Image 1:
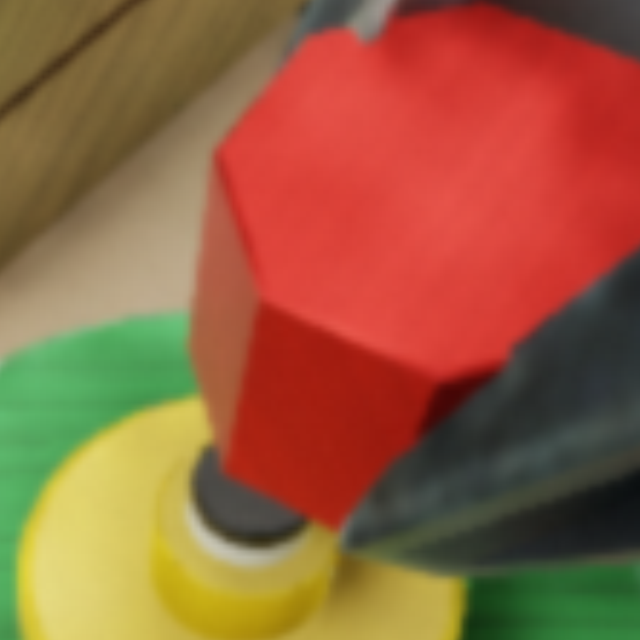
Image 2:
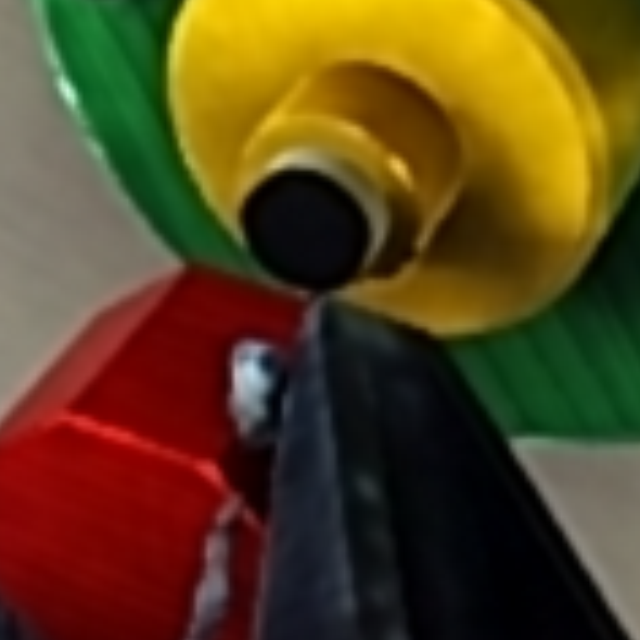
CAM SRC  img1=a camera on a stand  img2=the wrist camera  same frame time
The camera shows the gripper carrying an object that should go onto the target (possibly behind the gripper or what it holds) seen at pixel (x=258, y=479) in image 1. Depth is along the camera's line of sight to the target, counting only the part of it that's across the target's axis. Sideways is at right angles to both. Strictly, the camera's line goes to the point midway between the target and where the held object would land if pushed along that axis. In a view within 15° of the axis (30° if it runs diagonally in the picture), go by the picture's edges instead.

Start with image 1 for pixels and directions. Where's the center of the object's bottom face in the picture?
x=389, y=379

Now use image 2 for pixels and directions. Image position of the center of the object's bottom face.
x=260, y=418

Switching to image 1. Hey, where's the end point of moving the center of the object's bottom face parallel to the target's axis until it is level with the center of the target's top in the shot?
x=352, y=483

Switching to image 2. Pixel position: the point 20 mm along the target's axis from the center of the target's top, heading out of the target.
x=135, y=440

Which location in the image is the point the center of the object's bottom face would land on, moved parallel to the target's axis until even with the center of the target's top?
x=336, y=317

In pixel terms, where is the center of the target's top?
x=298, y=239

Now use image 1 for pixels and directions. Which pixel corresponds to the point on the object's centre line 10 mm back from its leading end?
x=436, y=249

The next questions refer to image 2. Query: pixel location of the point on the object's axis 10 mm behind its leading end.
x=177, y=528

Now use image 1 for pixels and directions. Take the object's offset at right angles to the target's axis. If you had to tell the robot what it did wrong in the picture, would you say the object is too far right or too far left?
I'd say it's too far right.

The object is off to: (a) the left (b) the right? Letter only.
b
